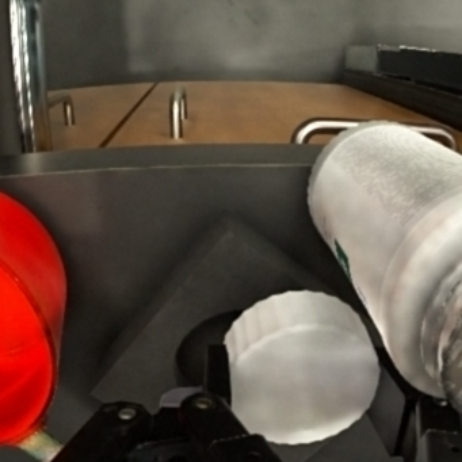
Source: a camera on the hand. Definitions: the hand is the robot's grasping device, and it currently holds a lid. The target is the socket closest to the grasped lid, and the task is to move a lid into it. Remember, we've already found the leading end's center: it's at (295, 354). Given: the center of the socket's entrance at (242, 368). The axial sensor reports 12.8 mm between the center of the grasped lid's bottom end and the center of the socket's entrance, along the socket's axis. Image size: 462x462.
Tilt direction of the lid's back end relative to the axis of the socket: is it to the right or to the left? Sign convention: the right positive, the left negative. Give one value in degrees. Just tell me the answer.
-1
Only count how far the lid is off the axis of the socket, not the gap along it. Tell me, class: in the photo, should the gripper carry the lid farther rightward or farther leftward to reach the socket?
It should carry it farther leftward.
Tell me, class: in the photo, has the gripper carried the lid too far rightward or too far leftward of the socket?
It has carried it too far rightward.
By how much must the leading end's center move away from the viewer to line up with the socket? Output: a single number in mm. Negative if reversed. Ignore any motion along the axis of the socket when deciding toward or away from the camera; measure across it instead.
11.1
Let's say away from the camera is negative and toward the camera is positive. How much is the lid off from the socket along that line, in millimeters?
+11.1 mm
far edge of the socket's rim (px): (254, 417)
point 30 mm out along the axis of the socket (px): (250, 423)
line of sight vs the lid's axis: 39 degrees
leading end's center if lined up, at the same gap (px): (245, 390)
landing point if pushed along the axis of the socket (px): (289, 334)
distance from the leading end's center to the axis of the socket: 22.4 mm
